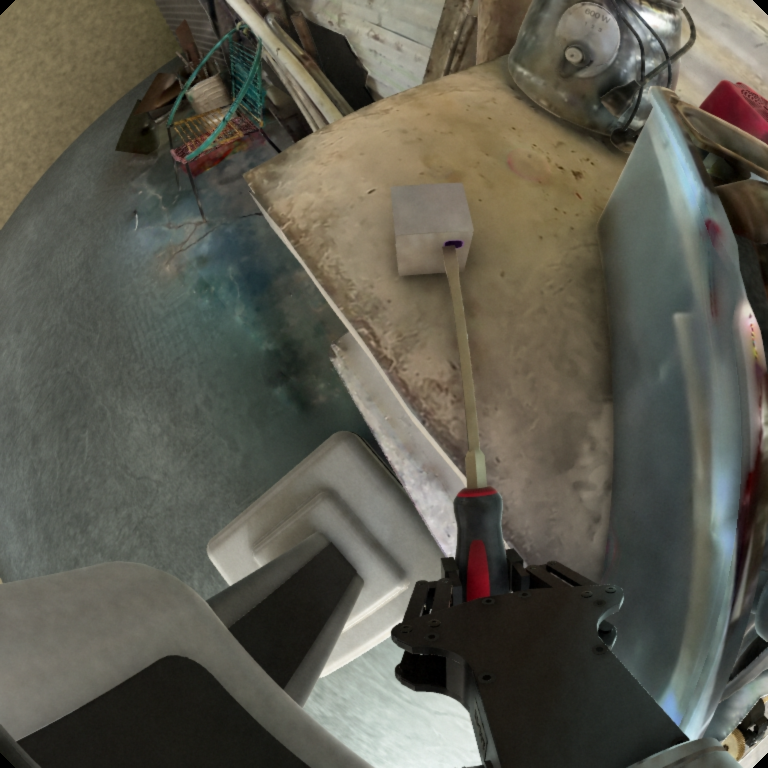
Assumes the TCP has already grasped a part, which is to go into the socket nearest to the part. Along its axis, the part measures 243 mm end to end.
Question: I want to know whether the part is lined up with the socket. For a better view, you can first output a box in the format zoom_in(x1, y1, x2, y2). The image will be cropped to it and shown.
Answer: zoom_in(410, 210, 510, 310)
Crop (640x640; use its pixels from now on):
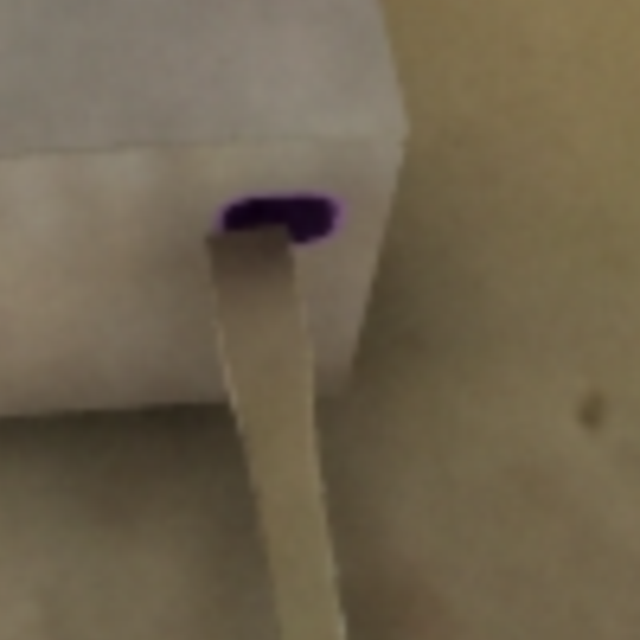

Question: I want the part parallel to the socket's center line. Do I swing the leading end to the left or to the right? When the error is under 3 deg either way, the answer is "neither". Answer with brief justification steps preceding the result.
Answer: Leading end at (245, 231)
30 mm back along its center line: (291, 513)
If it were straight, that would be at (292, 512)
The difference has a component of 1.2 px to the left
At about 11.18 px/mm, that's 1.2 / 11.18 = 0.1 mm
Its tail end leans asin(0.1 / 30) = 0° that way
Answer: neither
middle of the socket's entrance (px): (279, 220)
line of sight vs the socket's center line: 57 deg
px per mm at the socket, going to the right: 10.6
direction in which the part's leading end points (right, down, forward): [-0.07, -0.98, 0.20]
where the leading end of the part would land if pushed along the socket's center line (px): (245, 227)
